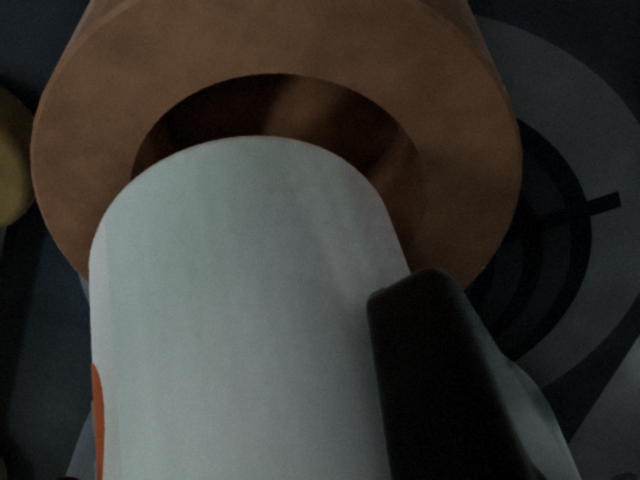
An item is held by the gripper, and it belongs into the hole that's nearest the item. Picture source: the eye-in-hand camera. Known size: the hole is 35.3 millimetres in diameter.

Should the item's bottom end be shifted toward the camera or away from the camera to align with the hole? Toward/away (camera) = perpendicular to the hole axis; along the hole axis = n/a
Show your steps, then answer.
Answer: Leading end at (244, 252), hole at (279, 206)
Gap along the axis ≈ 5.4 mm
Pushed straight in, it lands at (246, 222)
Its miss has a component of 18.7 px away from the camera
Scale that way ≈ 6.36 px/mm
Offset = 18.7 / 6.36 = 2.9 mm
Final answer: Toward
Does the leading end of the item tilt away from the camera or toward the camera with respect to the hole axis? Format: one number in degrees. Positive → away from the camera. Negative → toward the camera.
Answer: 1
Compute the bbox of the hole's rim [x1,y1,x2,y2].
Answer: [131, 73, 425, 306]
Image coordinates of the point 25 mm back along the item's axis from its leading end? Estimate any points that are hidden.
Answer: (280, 434)
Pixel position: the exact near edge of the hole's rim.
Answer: (289, 73)
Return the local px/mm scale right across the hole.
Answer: 8.3
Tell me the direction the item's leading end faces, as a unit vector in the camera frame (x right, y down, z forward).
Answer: [-0.21, -0.65, 0.73]
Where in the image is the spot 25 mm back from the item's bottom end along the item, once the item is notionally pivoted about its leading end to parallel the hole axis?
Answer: (228, 439)
